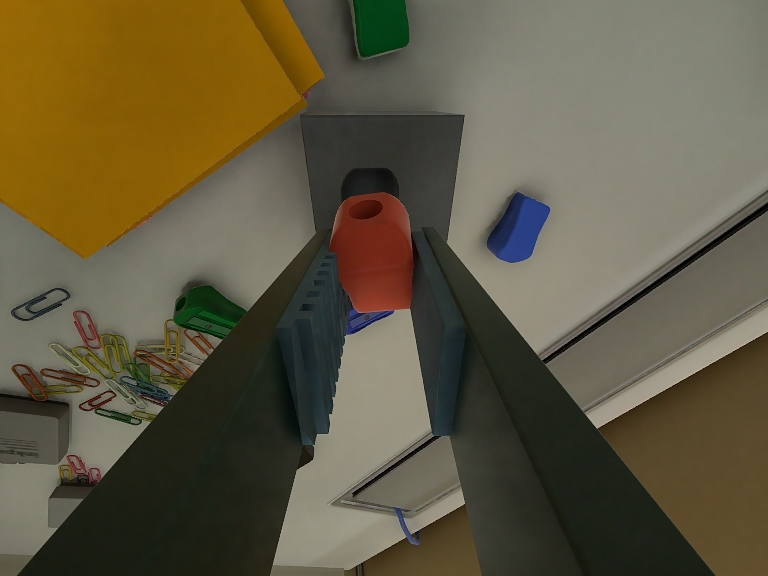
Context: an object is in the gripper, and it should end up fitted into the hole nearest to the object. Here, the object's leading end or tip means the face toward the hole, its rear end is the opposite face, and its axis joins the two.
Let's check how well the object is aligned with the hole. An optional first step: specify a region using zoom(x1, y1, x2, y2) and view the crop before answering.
zoom(230, 70, 520, 360)
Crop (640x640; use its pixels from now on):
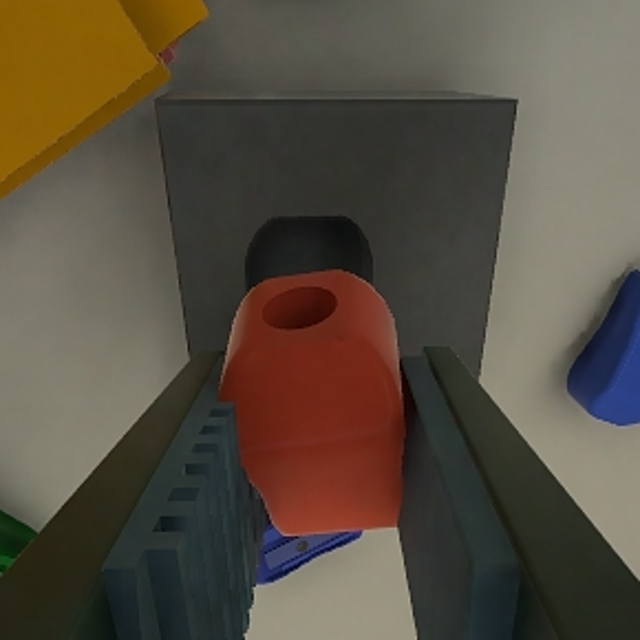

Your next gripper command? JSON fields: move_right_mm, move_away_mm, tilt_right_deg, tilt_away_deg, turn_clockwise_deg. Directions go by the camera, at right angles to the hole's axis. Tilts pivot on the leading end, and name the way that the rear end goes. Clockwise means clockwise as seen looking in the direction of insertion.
{"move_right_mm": 0.8, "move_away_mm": 3.5, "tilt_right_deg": 13, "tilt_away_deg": -11, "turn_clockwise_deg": 10}

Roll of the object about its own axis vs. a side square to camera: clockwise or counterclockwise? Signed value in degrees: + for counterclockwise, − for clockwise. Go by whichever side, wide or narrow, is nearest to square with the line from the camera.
11

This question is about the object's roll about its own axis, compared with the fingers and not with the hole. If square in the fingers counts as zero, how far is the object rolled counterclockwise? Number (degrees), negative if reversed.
8
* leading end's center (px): (327, 393)
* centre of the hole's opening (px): (311, 326)
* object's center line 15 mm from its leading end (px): (324, 477)
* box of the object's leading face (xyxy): [234, 269, 407, 486]
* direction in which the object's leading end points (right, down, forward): [0.01, -0.74, 0.68]
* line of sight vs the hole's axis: 21 degrees
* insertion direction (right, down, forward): [-0.16, -0.55, 0.82]
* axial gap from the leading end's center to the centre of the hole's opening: 34 mm
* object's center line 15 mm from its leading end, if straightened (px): (346, 451)
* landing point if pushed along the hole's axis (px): (300, 309)
